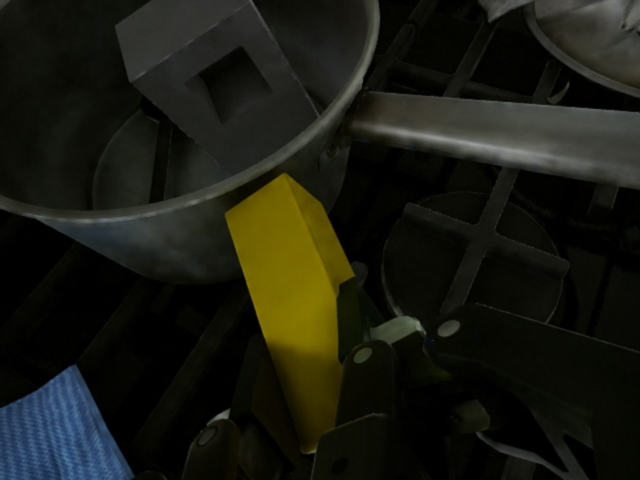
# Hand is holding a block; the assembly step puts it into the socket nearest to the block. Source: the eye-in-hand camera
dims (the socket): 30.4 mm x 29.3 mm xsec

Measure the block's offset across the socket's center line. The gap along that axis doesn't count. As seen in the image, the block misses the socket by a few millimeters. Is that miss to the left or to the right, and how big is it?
To the left, 2.4 mm
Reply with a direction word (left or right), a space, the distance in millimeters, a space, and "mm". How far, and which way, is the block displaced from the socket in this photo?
left 2.4 mm
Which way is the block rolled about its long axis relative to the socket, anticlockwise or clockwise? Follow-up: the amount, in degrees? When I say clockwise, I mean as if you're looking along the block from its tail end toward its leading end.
Anticlockwise, 6°
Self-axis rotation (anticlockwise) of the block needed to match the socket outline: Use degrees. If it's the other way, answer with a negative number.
-6
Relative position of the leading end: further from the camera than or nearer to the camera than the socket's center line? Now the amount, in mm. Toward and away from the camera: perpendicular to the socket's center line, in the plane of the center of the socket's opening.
Nearer, 1.9 mm
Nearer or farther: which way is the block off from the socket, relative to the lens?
Nearer
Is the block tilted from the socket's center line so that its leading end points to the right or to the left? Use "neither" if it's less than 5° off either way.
neither
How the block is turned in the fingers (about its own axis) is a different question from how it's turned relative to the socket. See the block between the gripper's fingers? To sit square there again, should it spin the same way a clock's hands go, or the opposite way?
It should spin the same way as a clock's hands, by 3°.
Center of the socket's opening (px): [230, 87]
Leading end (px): [274, 207]
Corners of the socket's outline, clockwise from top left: [183, 83], [241, 44], [274, 92], [221, 125]
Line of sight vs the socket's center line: 40°
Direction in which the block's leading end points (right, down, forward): [-0.35, -0.80, 0.49]
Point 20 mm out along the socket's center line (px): [243, 117]
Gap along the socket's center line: 69.8 mm
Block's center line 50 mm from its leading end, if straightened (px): [325, 328]
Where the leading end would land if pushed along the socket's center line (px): [224, 86]
